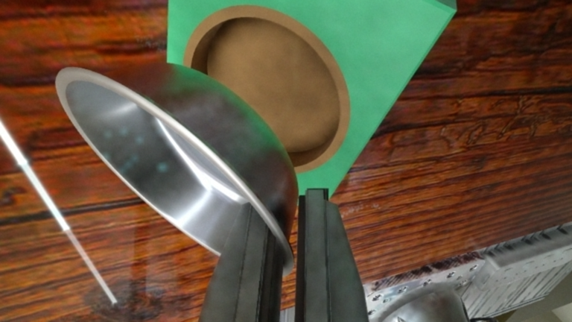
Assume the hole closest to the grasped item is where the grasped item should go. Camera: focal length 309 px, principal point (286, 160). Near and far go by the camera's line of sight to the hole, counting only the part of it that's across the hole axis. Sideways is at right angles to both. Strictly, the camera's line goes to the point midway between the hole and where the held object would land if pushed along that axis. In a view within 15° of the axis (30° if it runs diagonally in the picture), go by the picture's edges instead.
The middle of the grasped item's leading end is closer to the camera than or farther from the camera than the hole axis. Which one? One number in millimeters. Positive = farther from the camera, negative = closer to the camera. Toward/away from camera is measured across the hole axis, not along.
-9.0

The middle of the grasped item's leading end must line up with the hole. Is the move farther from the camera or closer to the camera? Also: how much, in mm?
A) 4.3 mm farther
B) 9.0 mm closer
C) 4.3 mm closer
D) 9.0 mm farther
D

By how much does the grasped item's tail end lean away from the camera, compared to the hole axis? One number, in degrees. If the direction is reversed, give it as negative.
15
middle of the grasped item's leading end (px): (222, 142)
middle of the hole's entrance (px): (260, 103)
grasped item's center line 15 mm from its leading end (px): (189, 176)
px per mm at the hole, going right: 2.4
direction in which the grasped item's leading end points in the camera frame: [0.52, -0.68, 0.51]
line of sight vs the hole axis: 39 degrees
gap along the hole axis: 37.5 mm
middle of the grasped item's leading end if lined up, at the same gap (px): (211, 156)
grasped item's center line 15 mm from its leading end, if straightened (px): (194, 172)
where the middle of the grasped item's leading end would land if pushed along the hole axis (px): (271, 90)
